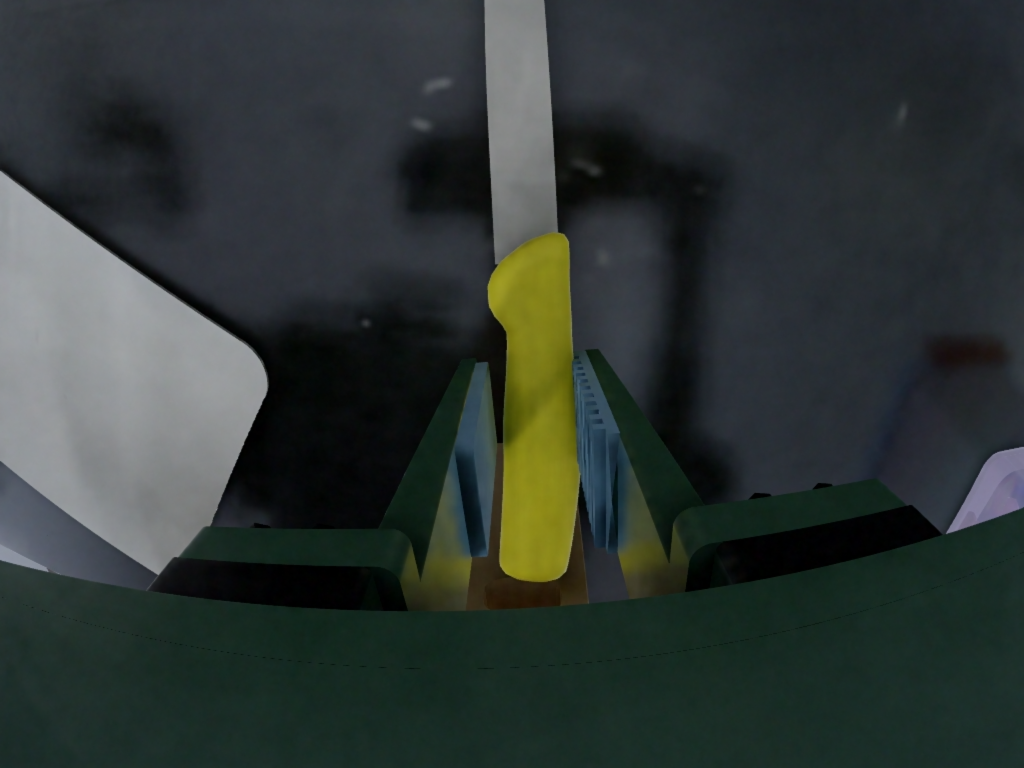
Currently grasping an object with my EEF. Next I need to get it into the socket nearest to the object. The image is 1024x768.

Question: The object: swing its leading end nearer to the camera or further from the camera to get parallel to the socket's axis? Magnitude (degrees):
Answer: 11.7° further
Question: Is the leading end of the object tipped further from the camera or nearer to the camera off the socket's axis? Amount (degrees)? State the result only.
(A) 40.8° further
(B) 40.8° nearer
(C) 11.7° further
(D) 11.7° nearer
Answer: D
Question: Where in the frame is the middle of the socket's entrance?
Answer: (522, 595)
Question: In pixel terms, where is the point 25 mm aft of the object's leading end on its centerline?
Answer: (537, 506)
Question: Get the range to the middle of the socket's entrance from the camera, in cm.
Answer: 16.0 cm
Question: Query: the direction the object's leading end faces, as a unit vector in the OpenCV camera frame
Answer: [0.01, 0.94, 0.34]
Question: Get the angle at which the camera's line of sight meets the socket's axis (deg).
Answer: 35.0
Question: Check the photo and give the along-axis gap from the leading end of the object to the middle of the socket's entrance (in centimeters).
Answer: 0.85
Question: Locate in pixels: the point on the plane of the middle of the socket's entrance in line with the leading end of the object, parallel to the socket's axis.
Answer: (536, 594)
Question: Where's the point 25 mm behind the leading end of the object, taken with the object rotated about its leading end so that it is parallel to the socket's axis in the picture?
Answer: (535, 518)
